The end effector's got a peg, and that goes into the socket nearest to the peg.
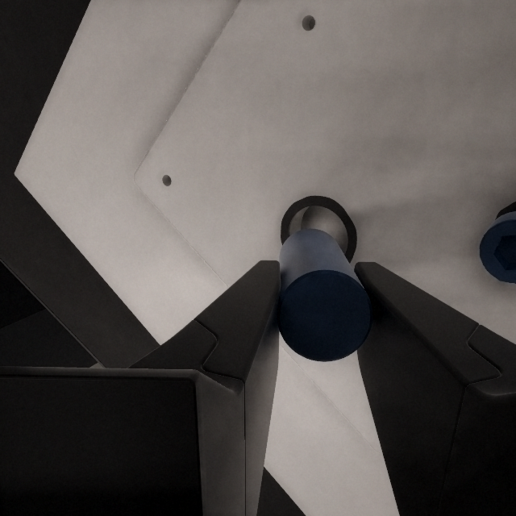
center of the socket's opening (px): (317, 237)
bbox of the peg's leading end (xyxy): [279, 228, 341, 289]
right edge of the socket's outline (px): (348, 242)
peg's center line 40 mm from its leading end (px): (320, 300)
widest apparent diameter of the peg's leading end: 63 px
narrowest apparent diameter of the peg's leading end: 61 px
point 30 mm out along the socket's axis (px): (262, 271)
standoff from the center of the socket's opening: 6.4 mm
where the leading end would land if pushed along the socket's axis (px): (320, 252)
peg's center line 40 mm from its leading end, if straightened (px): (226, 317)

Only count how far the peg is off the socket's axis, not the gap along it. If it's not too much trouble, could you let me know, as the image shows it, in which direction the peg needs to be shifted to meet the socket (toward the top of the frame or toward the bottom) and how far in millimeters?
Toward the top of the frame, 4.0 mm

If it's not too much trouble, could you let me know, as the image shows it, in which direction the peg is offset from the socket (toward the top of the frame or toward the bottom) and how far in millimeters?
Toward the bottom of the frame, 4.0 mm

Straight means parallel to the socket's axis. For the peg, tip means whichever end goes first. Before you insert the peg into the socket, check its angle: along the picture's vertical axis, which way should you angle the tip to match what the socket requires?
Up

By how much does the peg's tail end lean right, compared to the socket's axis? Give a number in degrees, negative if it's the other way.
26

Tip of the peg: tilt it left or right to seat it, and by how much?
Right by 26°

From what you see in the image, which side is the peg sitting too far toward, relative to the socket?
The right
